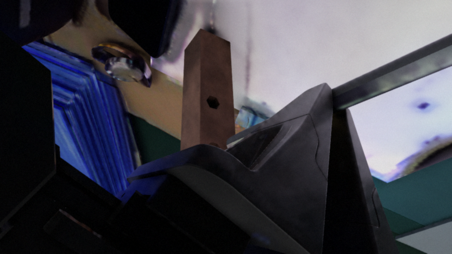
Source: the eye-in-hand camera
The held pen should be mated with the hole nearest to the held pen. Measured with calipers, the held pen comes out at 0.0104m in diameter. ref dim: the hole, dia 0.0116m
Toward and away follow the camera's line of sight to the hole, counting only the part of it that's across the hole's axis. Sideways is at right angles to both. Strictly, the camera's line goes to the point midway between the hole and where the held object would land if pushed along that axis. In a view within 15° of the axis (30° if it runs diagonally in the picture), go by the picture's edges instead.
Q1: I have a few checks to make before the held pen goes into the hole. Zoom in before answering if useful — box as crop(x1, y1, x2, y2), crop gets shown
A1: crop(170, 100, 270, 200)
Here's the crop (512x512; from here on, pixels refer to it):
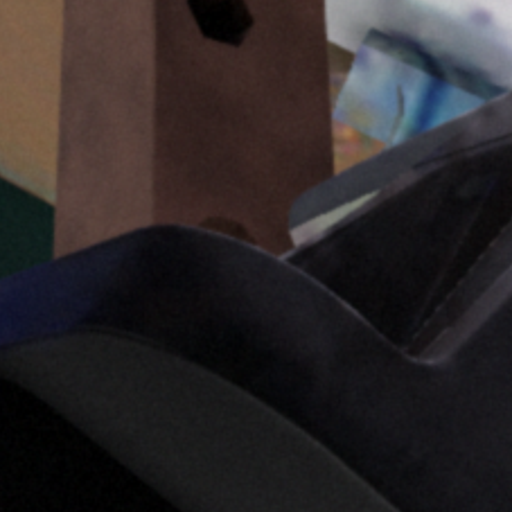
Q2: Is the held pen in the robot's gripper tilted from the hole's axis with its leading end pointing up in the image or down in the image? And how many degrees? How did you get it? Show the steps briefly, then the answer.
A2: Leading end at (314, 231)
10 mm back along its center line: (367, 208)
If it were straight, that would be at (365, 204)
The difference has a component of 5.0 px down in the image
At about 8.84 px/mm, that's 5.0 / 8.84 = 0.6 mm
Its tail end leans asin(0.6 / 10) = 3° that way, so its leading end points up in the image
=> Up, 3°
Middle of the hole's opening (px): (225, 258)
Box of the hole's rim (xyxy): [187, 216, 262, 301]
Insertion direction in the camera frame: [-0.56, 0.37, 0.74]
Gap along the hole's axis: 17.6 mm
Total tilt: 3°
